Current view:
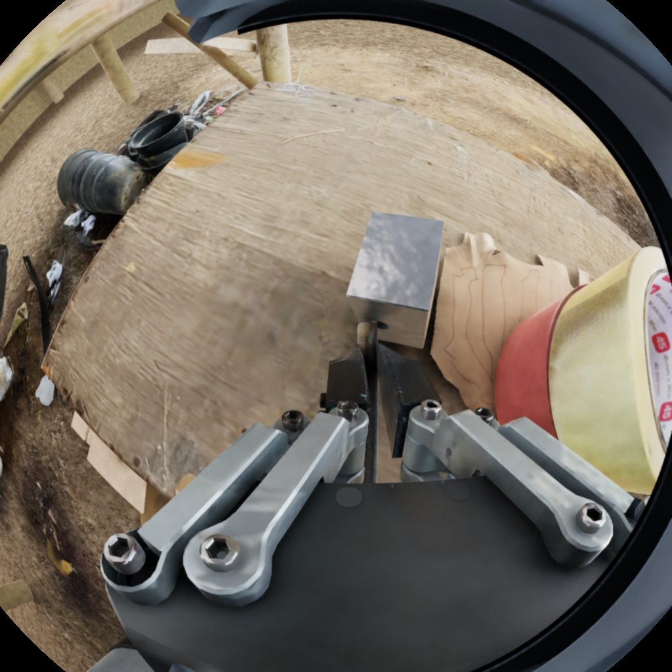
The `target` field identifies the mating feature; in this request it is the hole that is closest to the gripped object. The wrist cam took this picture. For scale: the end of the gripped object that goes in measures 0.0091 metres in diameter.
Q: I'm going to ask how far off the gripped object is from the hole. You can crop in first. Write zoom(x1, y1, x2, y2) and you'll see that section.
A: zoom(310, 290, 410, 390)
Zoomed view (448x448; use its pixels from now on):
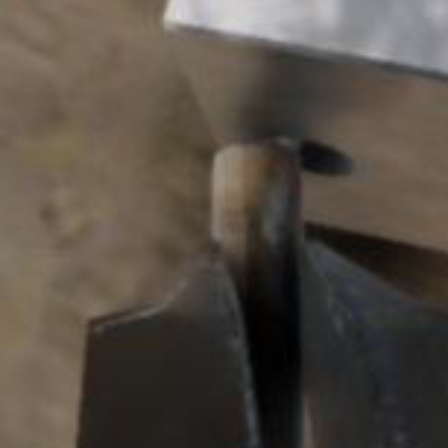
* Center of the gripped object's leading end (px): [257, 147]
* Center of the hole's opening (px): [311, 157]
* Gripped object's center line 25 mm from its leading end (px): [258, 390]
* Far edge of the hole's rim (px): [306, 171]
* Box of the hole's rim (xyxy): [265, 138, 357, 176]
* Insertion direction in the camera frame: [0.28, -0.93, 0.24]
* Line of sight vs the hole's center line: 72°
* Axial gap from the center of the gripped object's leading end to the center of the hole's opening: 0.8 mm
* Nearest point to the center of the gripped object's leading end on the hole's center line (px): [309, 165]
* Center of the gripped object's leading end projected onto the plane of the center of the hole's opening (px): [259, 139]
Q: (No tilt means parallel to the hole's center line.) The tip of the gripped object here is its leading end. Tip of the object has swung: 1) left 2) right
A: 1
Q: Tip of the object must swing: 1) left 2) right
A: 2
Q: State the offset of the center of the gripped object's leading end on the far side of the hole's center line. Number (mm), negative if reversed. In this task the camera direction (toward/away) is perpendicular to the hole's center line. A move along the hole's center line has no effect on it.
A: -1.1
